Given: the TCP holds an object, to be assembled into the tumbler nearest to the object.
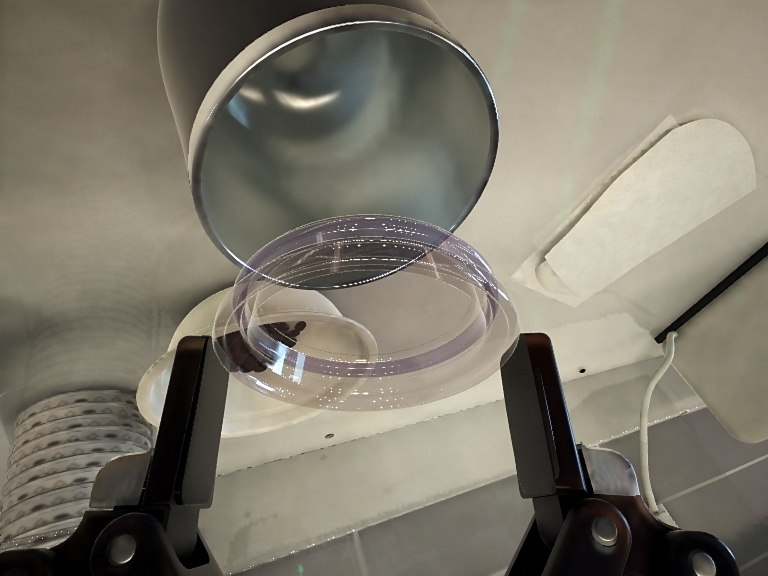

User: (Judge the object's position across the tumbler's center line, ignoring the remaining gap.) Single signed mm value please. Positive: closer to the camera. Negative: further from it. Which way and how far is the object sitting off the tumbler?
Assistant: -26.5
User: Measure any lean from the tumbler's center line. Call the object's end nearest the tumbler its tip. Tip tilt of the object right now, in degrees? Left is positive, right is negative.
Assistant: -16°
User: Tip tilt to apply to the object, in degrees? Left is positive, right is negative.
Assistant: +16°
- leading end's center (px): (367, 302)
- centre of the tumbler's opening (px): (359, 190)
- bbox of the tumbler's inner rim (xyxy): [202, 28, 491, 285]
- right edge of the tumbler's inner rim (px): (493, 132)
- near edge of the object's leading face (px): (327, 216)
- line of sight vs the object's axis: 55°
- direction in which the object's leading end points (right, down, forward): [-0.05, -0.80, 0.60]
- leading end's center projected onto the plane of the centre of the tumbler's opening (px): (352, 265)
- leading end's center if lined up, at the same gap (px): (378, 229)
